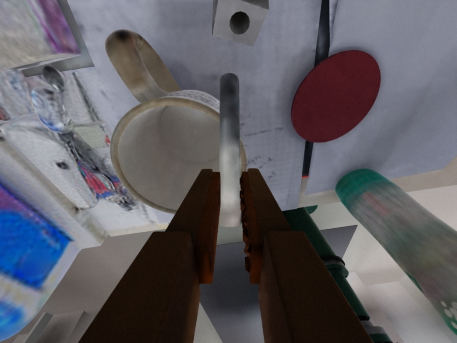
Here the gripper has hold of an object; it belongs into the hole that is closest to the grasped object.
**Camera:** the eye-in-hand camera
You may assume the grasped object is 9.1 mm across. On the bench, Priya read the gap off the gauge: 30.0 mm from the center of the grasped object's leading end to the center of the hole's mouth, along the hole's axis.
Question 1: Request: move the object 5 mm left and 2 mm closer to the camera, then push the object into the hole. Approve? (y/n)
No. That move goes the wrong way. Swing the object's back end 4.4° closer to the camera, pivoting on its leading end. Move the object 5 mm right and 2 mm closer to the camera. Then slide it straight in.
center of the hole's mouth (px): (239, 23)
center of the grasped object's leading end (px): (229, 79)
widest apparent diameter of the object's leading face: 19 px
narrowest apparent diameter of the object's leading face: 14 px
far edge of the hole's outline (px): (239, 34)
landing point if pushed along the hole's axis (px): (229, 29)
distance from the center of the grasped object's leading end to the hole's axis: 6 mm
